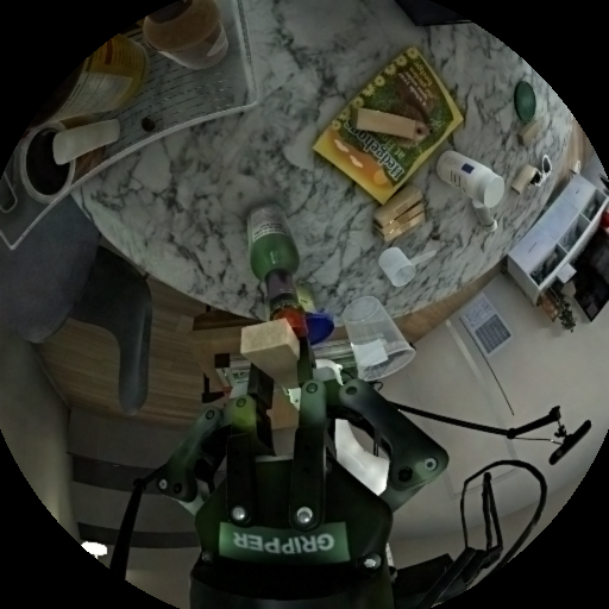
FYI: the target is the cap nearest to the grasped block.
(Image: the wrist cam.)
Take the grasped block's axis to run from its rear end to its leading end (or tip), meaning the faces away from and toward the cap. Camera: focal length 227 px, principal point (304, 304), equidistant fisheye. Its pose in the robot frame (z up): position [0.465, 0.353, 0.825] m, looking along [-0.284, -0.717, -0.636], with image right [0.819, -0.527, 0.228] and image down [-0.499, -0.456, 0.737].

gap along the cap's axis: 13 mm
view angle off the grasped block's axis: 64°
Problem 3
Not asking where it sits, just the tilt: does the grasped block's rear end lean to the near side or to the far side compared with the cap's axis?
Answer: far side
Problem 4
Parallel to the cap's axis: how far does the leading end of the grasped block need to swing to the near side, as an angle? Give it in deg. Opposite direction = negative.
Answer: -3
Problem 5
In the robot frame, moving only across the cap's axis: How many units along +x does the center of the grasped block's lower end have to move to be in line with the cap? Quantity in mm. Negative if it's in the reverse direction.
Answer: 4
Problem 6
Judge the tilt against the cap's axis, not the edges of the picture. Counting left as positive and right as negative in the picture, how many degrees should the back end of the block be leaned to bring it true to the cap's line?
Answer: -6°
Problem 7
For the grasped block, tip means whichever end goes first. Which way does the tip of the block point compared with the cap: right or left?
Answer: Right
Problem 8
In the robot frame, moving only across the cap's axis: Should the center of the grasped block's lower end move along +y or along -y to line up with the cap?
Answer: -y
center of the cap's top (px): (292, 336)
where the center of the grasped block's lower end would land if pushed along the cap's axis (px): (281, 335)
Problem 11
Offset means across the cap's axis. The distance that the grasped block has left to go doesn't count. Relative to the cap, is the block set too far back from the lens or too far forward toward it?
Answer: Too far forward toward the lens, 5 mm.
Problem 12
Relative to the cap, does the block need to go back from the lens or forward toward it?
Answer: Back from the lens, 5 mm.
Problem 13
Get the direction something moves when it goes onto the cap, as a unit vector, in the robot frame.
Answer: [0.00, 0.00, -1.00]
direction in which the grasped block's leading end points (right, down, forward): [-0.13, -0.79, 0.60]
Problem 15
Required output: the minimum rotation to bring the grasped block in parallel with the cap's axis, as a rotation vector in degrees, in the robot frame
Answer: [0, 7, 0]
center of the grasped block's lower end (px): (284, 350)
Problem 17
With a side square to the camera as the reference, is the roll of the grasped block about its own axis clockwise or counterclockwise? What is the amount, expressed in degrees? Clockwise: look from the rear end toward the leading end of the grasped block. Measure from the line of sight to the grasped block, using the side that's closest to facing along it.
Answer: counterclockwise, 15°
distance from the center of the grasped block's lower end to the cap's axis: 9 mm
